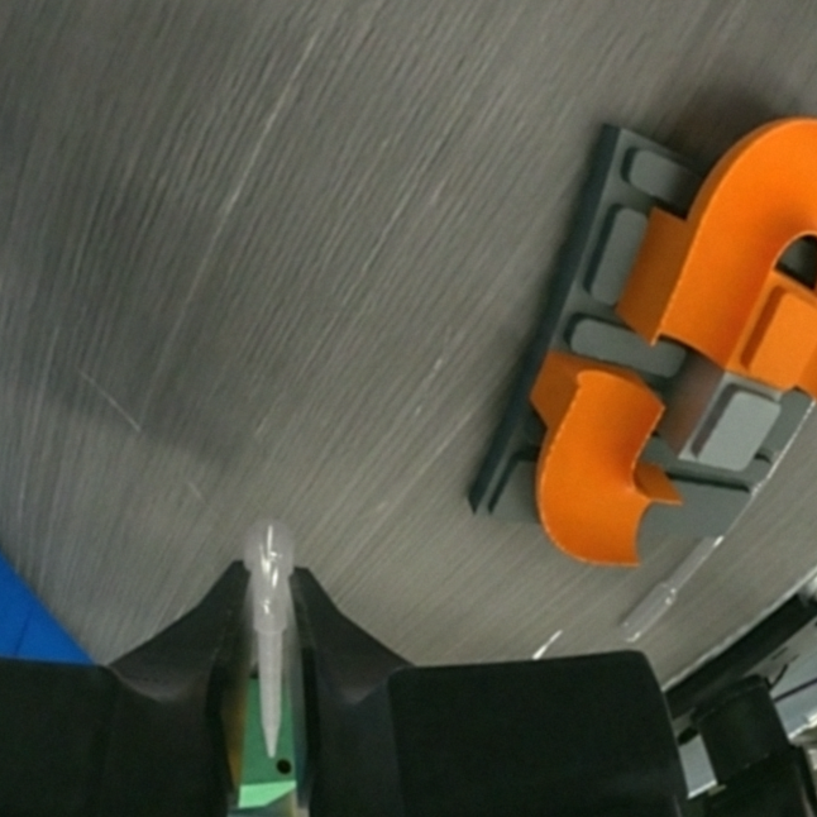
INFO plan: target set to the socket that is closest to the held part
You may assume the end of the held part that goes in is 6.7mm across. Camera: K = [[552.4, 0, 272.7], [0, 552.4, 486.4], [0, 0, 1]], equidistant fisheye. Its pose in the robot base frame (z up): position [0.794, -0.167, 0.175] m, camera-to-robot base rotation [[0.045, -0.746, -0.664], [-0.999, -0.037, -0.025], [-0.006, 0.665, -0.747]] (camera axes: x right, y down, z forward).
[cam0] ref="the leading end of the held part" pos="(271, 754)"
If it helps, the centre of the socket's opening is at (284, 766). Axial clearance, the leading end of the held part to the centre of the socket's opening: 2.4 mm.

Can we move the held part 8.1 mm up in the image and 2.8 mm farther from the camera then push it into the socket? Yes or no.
No. That move goes the wrong way. Swing the held part's rear end 15° down in the image and 19° farther from the camera, pivoting on its leading end. Move the held part 8.1 mm down in the image and 2.8 mm farther from the camera. Then slide it straight in.
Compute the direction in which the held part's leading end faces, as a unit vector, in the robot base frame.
[-1.00, -0.05, -0.02]
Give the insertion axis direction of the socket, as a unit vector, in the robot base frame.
[-0.93, 0.37, 0.00]
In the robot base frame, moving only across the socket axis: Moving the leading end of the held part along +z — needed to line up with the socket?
Yes
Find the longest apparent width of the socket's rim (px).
16 px
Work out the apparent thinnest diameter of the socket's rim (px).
13 px
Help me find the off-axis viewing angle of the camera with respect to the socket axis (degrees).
31°
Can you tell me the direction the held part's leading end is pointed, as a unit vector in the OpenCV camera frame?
[0.00, 0.73, 0.68]
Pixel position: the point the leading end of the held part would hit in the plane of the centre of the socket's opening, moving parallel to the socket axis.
(269, 756)
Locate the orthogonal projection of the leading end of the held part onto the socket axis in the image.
(286, 765)
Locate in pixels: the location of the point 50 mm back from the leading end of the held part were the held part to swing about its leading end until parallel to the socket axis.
(323, 714)
